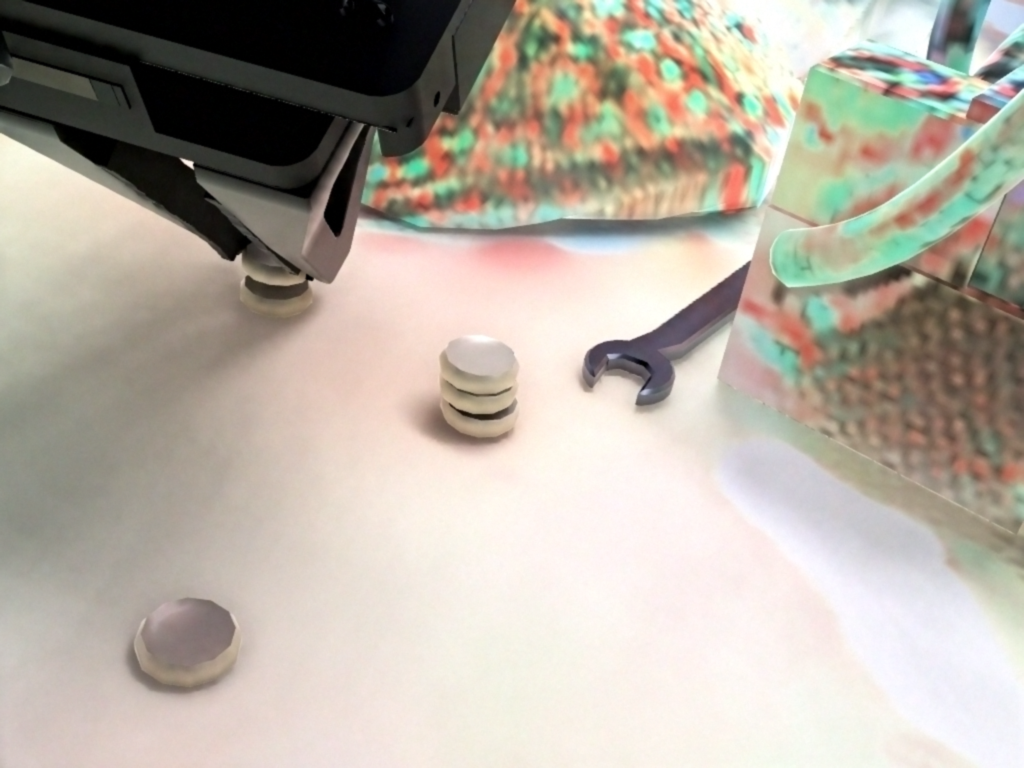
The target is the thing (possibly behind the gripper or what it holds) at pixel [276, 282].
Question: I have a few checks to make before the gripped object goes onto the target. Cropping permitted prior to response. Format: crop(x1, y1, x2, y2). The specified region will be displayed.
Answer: crop(200, 190, 340, 330)
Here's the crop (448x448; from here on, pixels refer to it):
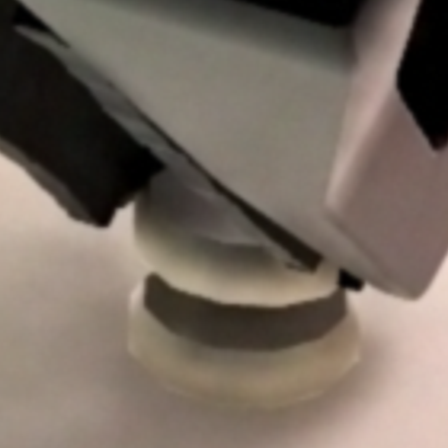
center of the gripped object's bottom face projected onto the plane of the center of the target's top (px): [247, 295]
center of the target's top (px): [246, 297]
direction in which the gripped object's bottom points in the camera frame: [-0.16, 0.84, 0.52]
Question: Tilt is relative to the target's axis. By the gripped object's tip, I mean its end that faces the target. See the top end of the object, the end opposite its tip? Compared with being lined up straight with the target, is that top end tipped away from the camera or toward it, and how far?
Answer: Away from the camera, 3 degrees.
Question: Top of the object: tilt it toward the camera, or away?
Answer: Toward
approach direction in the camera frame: [-0.14, 0.80, 0.58]
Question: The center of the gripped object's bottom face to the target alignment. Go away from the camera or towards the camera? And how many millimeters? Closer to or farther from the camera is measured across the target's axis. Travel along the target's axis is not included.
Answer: towards, 0.2 mm
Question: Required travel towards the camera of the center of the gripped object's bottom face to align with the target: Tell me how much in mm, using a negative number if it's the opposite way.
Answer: 0.2
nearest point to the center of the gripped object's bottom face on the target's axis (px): [247, 257]
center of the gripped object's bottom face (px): [248, 255]
